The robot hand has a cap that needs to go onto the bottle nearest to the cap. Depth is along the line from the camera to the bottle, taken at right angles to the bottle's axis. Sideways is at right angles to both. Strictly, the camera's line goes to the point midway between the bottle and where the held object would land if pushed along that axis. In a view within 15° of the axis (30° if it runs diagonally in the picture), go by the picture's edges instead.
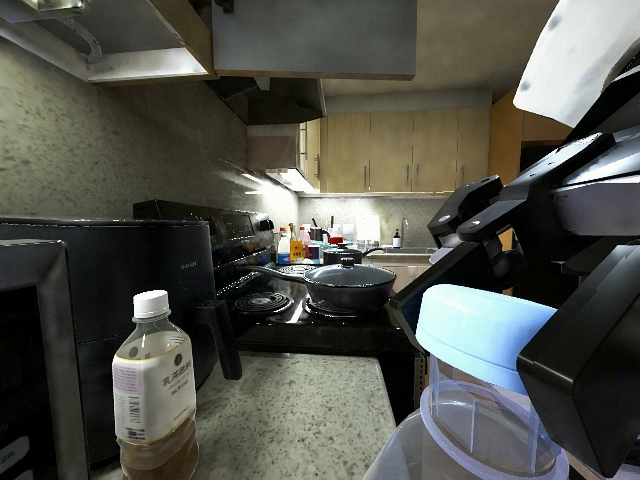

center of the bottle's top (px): (486, 371)
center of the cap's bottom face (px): (483, 357)
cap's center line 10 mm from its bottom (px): (489, 319)
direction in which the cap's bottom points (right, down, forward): [-0.18, 0.98, -0.03]
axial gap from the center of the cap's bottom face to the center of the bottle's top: 3.1 mm
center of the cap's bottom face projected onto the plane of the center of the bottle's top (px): (482, 369)
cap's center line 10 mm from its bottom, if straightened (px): (484, 320)
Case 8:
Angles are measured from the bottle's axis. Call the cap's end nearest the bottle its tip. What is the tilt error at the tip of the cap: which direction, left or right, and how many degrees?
Left, 5°
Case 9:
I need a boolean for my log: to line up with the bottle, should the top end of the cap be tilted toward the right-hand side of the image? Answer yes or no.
no
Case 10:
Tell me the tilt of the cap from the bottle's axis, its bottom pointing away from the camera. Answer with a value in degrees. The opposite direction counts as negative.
-12
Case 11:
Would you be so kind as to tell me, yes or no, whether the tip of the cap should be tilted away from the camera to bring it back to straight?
Yes
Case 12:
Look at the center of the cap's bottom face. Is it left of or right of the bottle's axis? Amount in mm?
0.9 mm left
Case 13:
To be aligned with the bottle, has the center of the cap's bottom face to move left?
no
